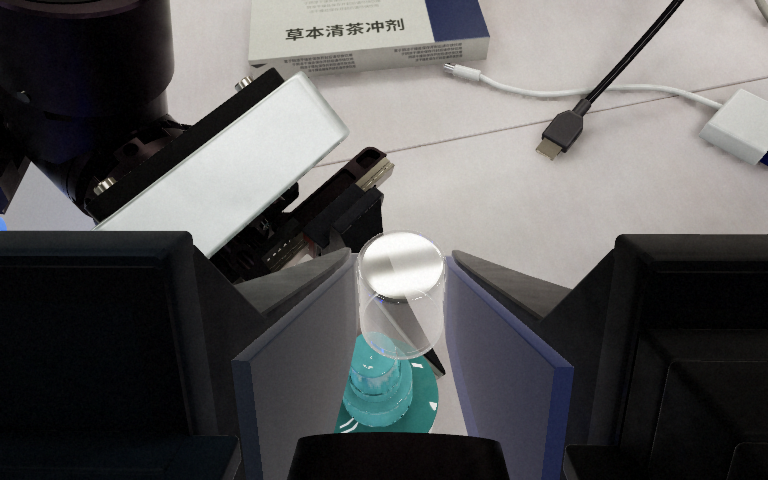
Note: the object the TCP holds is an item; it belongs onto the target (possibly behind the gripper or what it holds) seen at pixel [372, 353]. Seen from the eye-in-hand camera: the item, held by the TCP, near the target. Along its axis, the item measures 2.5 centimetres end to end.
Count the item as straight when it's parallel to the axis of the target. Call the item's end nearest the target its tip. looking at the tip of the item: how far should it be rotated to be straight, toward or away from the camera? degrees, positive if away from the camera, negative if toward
+7°

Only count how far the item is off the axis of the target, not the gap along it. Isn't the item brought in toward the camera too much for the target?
Yes

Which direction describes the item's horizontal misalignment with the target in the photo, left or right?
Right

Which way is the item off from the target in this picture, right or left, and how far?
Right, 9 mm

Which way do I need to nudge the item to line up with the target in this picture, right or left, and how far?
Left, 9 mm
